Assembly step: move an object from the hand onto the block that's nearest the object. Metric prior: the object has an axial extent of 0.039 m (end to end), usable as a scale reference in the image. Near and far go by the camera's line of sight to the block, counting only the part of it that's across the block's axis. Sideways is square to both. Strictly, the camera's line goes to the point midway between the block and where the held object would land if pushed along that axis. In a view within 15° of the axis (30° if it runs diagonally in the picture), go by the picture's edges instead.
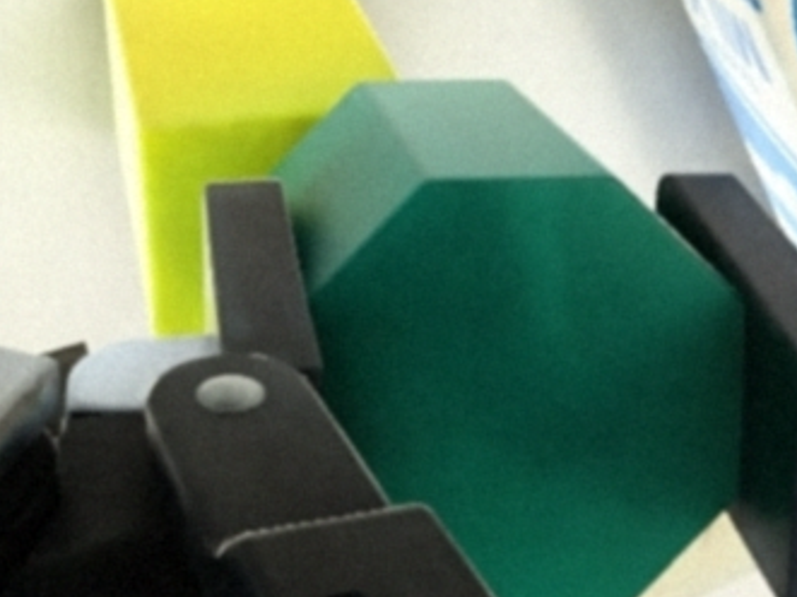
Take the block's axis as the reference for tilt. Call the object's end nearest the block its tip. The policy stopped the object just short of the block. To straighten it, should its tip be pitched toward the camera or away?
Its tip should be pitched toward the camera.
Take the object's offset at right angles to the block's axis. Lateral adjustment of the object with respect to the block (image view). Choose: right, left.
Left
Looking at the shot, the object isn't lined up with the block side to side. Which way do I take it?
Left
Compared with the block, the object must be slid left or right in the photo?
Left
